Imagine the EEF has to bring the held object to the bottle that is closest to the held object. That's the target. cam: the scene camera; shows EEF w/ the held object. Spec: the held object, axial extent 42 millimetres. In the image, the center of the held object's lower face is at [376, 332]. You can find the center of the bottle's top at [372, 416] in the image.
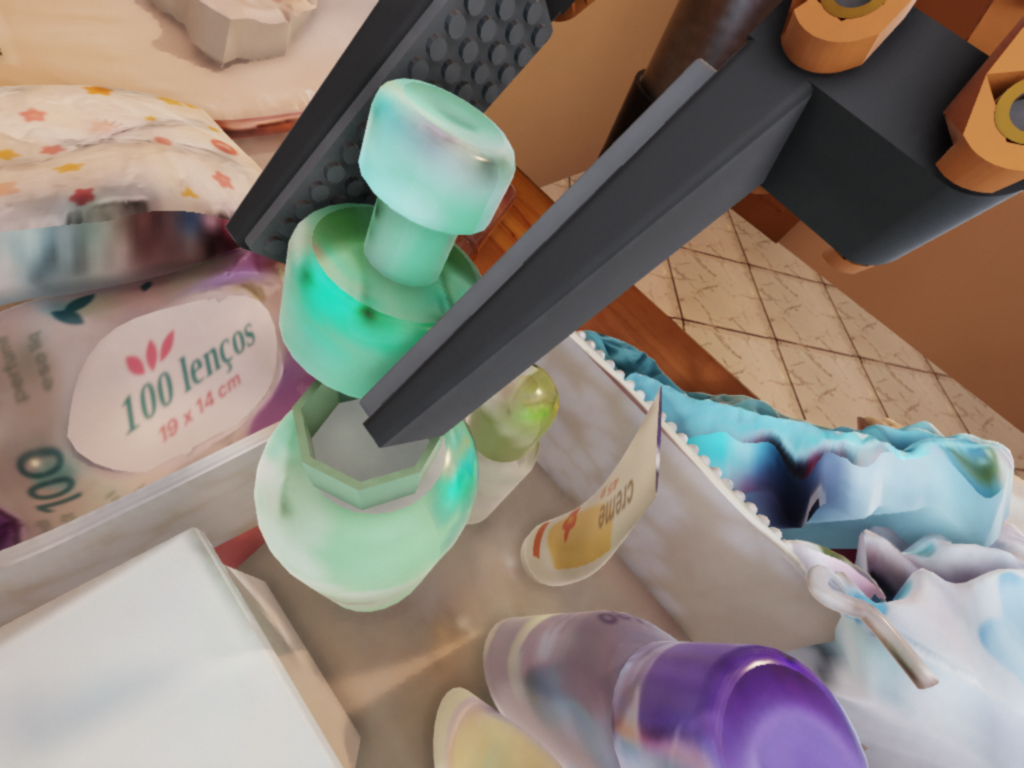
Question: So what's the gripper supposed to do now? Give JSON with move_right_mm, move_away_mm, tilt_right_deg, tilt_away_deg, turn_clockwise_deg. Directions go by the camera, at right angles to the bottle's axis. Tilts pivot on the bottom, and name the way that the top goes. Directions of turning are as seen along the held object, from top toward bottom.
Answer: {"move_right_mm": -1.2, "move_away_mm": -15.3, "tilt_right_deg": -14, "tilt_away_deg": -7, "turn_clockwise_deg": 0}
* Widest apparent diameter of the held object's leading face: 183 px
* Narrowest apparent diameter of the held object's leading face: 123 px
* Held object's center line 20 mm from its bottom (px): [406, 252]
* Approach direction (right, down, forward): [-0.26, 0.49, 0.83]
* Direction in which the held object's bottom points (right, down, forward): [-0.46, 0.58, 0.67]
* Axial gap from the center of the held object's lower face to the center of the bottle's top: 5.7 mm
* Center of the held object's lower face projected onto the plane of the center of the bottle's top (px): [376, 349]
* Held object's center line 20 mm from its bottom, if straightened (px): [375, 256]
